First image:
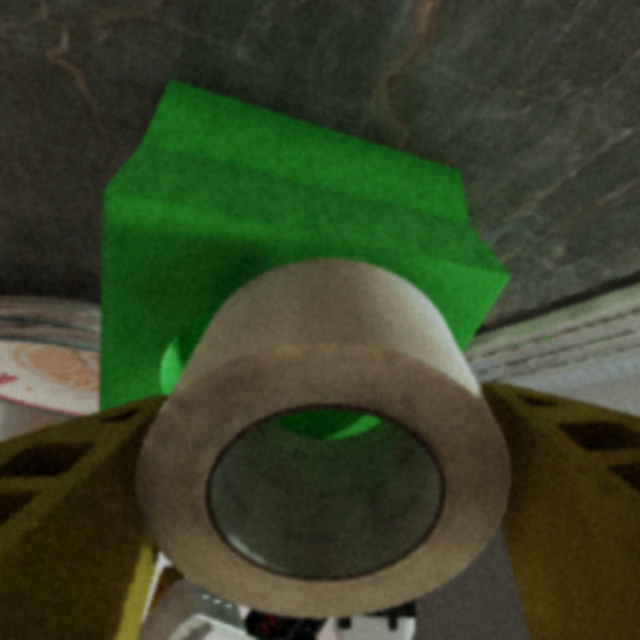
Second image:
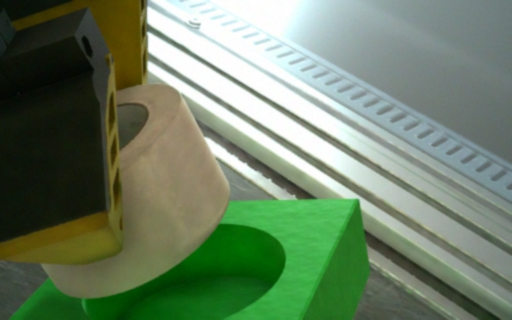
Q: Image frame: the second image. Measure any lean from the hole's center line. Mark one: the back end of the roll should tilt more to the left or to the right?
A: right
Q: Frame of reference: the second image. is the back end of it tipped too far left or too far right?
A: left
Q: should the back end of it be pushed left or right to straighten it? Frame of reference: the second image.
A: right
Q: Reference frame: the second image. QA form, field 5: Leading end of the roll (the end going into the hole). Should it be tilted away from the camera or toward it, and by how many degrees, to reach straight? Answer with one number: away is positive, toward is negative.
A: -3°
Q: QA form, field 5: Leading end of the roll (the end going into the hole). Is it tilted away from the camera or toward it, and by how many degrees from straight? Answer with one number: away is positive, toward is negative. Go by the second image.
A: 3°
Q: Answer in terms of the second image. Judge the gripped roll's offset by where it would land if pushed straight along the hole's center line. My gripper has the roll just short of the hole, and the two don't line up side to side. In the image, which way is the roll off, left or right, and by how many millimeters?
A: Left, 10.0 mm
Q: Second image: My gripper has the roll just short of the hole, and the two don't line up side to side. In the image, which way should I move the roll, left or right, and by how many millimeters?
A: Right, 10.0 mm
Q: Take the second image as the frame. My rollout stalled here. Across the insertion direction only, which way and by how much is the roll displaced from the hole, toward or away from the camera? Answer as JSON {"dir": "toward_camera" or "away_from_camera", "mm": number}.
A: {"dir": "away_from_camera", "mm": 15.7}
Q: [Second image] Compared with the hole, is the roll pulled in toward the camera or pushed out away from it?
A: Pushed out
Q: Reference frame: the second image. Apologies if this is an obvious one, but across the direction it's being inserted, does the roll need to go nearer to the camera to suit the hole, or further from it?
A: nearer
